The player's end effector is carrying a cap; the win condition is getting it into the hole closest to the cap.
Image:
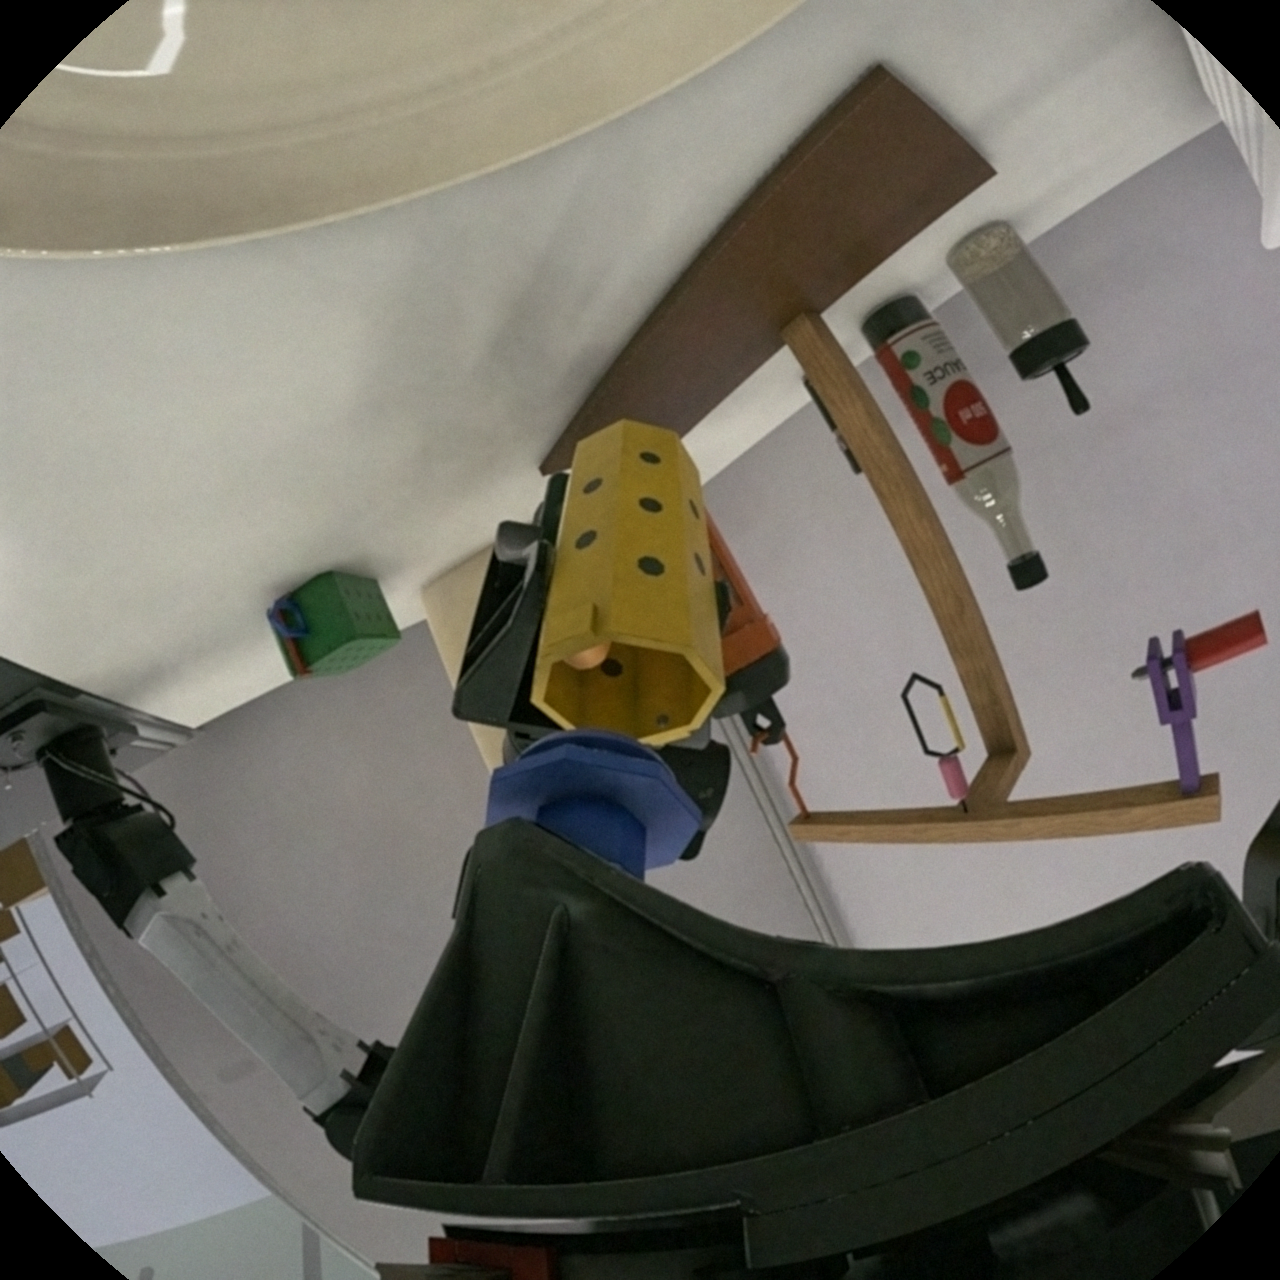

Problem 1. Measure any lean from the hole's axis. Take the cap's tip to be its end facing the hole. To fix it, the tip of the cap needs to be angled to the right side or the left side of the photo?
It needs to be angled to the left side.

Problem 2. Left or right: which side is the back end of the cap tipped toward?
Left

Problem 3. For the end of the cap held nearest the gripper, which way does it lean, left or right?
left

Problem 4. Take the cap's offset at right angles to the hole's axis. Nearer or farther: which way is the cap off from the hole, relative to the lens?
Farther

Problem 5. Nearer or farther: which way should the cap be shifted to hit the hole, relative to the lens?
Nearer

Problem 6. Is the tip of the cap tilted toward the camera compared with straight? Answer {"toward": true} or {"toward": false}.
{"toward": false}

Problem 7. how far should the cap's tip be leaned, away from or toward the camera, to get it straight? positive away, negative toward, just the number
-11°

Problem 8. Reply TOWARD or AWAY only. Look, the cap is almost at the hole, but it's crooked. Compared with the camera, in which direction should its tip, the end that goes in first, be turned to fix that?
TOWARD

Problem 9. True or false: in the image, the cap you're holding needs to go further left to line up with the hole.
False

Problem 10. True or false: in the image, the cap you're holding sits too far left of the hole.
True
